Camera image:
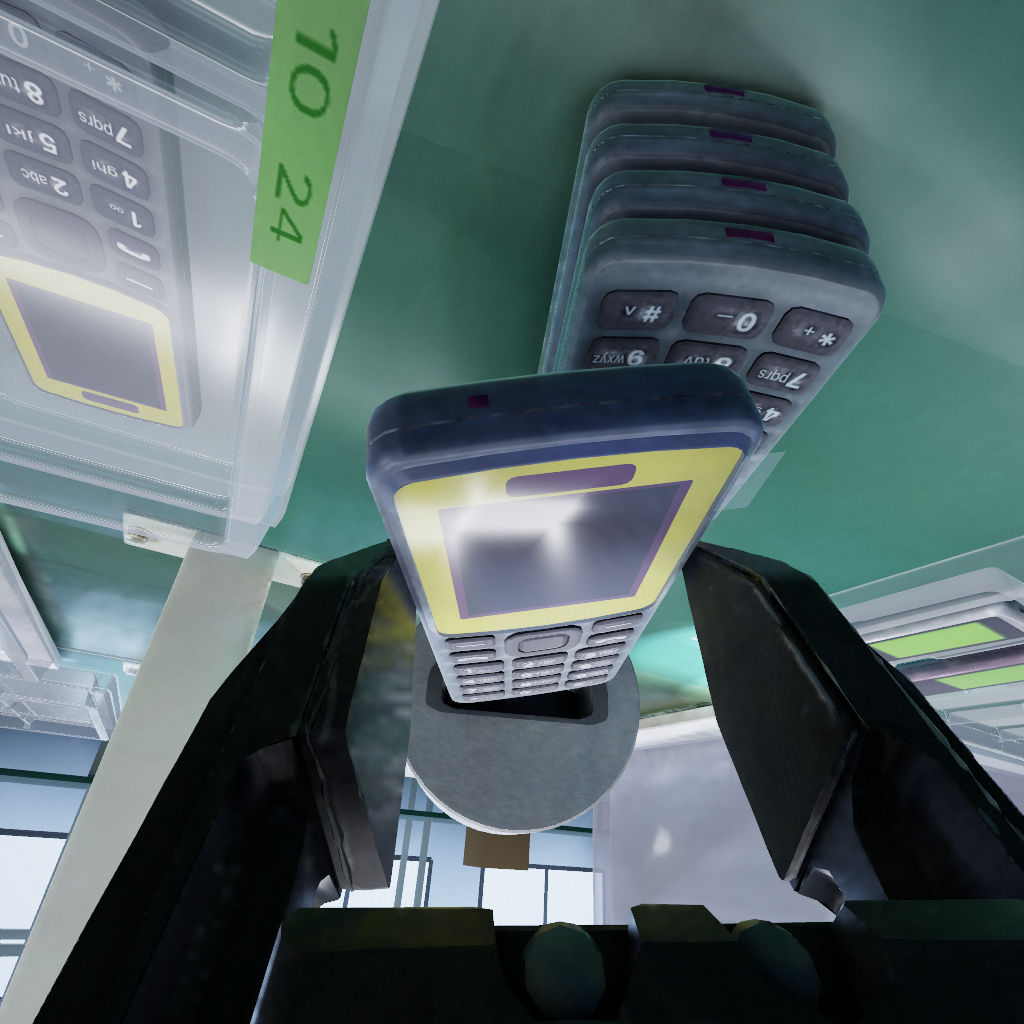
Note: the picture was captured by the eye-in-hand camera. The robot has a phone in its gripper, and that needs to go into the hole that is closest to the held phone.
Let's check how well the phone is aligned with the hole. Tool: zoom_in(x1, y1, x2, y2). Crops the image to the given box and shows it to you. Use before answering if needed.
zoom_in(350, 340, 810, 800)
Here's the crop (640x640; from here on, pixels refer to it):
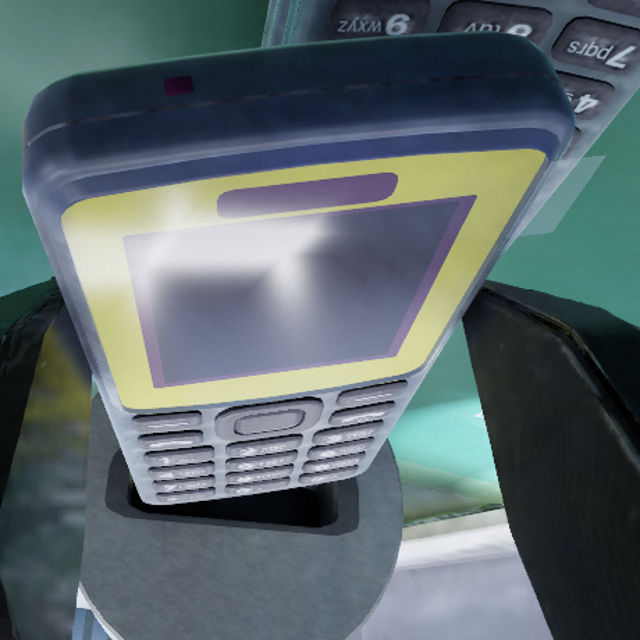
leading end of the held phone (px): [251, 470]
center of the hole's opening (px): [234, 488]
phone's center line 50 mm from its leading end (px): [261, 391]
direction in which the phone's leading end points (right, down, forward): [-0.01, 0.51, 0.86]
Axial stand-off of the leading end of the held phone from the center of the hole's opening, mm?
Can't tell exactly from nearly end-on: about 3 to 24 mm. A look from the side would help.
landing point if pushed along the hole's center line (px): [242, 488]
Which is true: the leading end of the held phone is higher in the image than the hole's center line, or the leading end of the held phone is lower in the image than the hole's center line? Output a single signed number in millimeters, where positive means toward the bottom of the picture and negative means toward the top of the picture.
0.1
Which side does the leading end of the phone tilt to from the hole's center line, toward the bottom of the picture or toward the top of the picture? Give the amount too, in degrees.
0°
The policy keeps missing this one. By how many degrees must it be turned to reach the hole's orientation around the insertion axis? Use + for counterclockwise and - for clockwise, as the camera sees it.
-12°
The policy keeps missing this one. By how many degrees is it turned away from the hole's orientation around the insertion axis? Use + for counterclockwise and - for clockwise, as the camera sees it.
12°
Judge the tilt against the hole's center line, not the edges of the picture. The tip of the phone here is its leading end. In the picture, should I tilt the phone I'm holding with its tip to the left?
Yes
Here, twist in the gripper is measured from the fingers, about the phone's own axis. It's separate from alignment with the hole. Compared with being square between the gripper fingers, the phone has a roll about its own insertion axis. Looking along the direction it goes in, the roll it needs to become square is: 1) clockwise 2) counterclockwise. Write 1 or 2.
1
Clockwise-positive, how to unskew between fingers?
+8°
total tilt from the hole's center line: 5°
